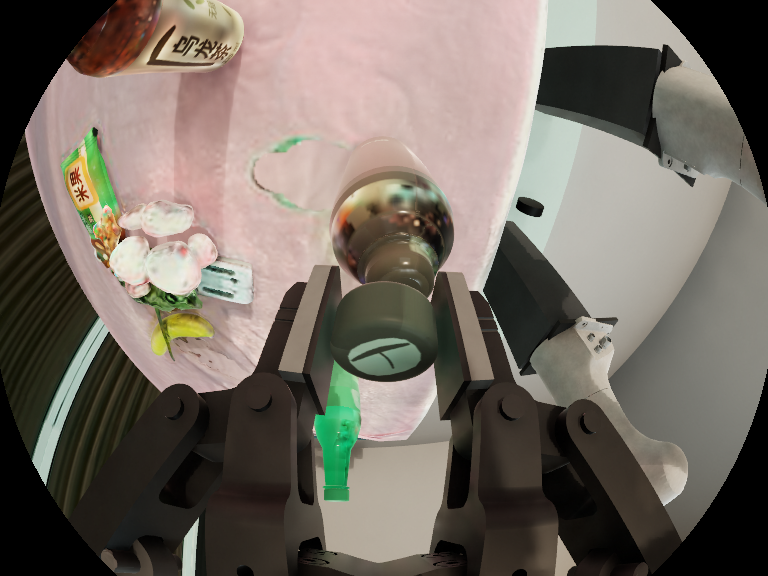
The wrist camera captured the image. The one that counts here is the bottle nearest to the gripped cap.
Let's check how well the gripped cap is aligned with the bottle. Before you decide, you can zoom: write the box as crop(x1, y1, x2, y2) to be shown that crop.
crop(280, 220, 480, 420)
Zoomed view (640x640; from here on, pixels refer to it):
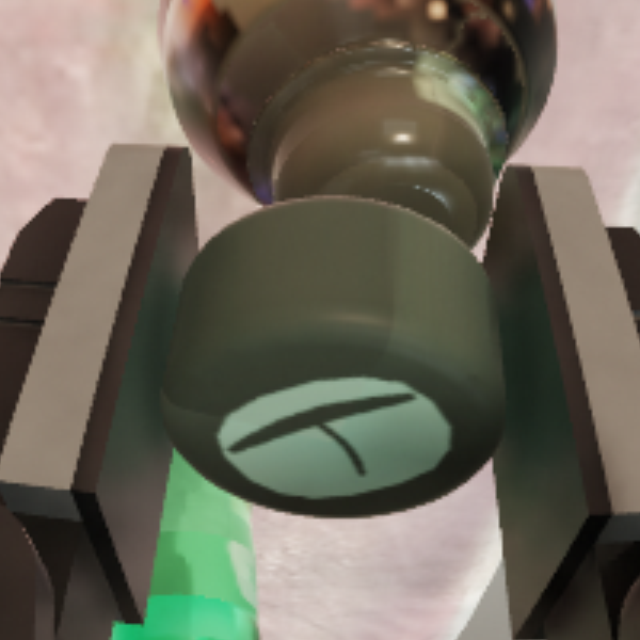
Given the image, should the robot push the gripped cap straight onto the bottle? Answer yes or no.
No. Swing the gripped cap's back end 5° to the right, pivoting on its leading end. Shift the gripped cap 6 mm to the right and 6 mm away from the viewer. Then guide it straight on.
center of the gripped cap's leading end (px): (339, 307)
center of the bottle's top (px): (391, 233)
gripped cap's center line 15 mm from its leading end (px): (336, 440)
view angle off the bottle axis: 42°
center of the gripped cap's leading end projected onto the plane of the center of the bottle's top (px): (328, 198)
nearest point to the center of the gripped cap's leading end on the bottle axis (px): (410, 342)
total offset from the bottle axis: 9 mm
